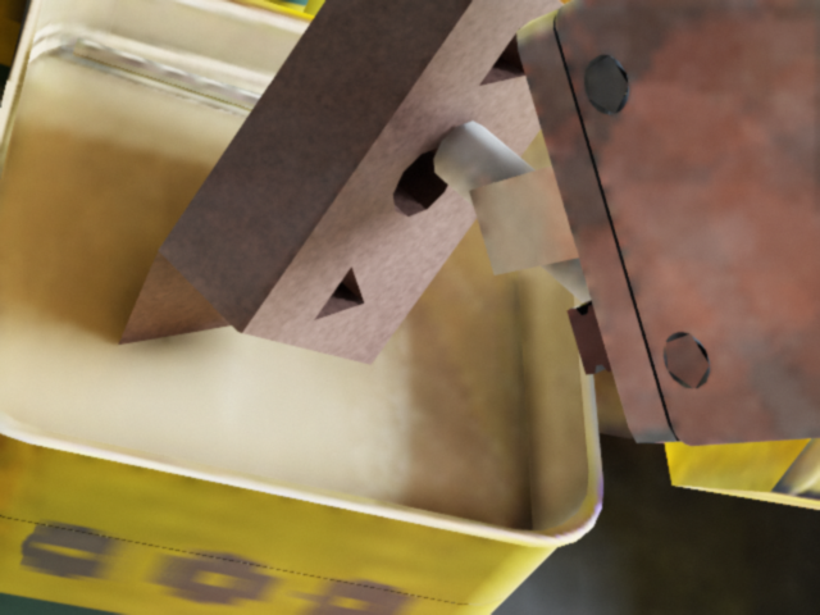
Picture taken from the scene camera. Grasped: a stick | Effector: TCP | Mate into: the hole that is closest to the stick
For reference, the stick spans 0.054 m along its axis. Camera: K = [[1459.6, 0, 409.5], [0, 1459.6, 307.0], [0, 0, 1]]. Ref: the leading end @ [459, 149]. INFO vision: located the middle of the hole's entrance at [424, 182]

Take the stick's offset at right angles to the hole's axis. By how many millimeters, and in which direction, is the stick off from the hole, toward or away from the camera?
1.0 mm away from the camera
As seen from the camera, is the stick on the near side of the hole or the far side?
far
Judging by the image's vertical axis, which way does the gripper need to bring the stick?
Down
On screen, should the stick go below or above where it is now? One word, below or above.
below
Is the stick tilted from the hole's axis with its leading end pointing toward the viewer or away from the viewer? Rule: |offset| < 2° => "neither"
neither
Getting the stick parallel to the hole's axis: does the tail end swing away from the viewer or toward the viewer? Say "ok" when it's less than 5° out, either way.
ok
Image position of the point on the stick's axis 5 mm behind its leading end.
[476, 164]
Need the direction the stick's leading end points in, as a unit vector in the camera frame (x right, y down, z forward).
[-0.62, -0.60, 0.51]
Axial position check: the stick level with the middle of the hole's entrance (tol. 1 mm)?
yes
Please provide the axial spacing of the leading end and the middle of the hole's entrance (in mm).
0.7 mm
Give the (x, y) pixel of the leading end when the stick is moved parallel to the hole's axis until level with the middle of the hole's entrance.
[456, 147]
